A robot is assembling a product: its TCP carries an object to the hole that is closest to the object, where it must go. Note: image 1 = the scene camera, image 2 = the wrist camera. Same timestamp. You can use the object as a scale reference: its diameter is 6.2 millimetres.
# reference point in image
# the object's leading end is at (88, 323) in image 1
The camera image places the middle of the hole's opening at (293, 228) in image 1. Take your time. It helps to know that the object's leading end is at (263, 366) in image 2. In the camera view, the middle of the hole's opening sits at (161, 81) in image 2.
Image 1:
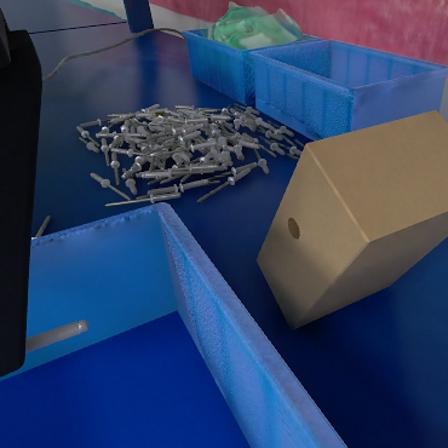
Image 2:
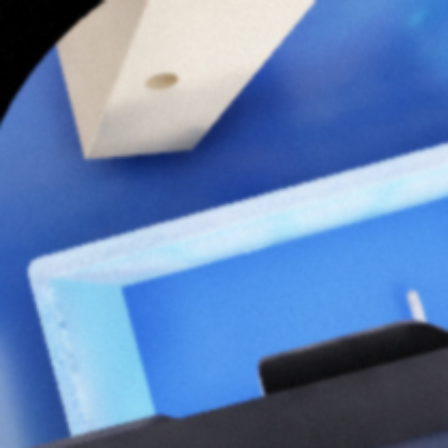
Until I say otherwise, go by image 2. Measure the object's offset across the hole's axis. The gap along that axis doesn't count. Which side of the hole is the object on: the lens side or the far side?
the far side
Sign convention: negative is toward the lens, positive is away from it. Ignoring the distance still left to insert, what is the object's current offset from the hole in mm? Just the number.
2.3
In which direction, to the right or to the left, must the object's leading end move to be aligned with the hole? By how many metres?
left, 0.0063 m
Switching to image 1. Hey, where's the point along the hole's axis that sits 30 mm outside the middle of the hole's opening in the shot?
(209, 257)
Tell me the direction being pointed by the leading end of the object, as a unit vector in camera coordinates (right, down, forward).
[0.88, -0.26, 0.40]
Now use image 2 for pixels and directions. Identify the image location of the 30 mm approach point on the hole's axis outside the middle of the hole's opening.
(194, 211)
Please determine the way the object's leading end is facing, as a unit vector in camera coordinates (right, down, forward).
[-0.24, -0.97, 0.03]
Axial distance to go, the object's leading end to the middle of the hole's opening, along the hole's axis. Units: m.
0.0671 m
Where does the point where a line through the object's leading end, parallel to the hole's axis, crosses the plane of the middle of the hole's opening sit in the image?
(190, 79)
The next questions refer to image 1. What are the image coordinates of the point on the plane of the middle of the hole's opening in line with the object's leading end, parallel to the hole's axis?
(303, 244)
